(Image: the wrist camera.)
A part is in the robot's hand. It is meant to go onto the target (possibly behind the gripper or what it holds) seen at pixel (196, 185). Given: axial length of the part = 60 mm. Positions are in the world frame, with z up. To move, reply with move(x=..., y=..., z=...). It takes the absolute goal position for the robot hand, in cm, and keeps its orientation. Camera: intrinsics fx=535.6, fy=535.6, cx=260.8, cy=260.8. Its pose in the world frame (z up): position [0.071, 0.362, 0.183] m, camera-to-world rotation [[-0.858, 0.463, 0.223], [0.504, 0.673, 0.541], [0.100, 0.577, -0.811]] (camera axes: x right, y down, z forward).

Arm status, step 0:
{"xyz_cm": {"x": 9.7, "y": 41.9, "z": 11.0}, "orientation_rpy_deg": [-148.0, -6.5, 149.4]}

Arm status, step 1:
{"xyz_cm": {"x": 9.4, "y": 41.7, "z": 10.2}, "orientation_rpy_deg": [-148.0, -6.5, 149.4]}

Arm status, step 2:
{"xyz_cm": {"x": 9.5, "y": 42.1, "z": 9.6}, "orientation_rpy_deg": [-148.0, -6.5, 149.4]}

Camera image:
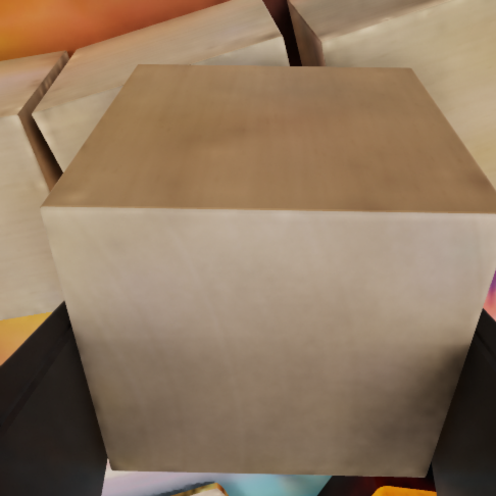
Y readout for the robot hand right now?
42.1
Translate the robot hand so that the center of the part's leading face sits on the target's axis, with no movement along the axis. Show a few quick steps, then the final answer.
Now at {"x": 9.5, "y": 42.1, "z": 9.6}
Move by {"x": 1.7, "y": -0.7, "z": 0.0}
x: 9.5 + 1.7 = 11.2
y: 42.1 - 0.7 = 41.4
z: 9.6 + 0.0 = 9.6
So: move(x=11.2, y=41.4, z=9.6)
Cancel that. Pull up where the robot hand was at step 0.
{"x": 9.7, "y": 41.9, "z": 11.0}
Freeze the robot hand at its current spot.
move(x=9.5, y=42.1, z=9.6)
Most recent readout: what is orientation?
[-148.0, -6.5, 149.4]
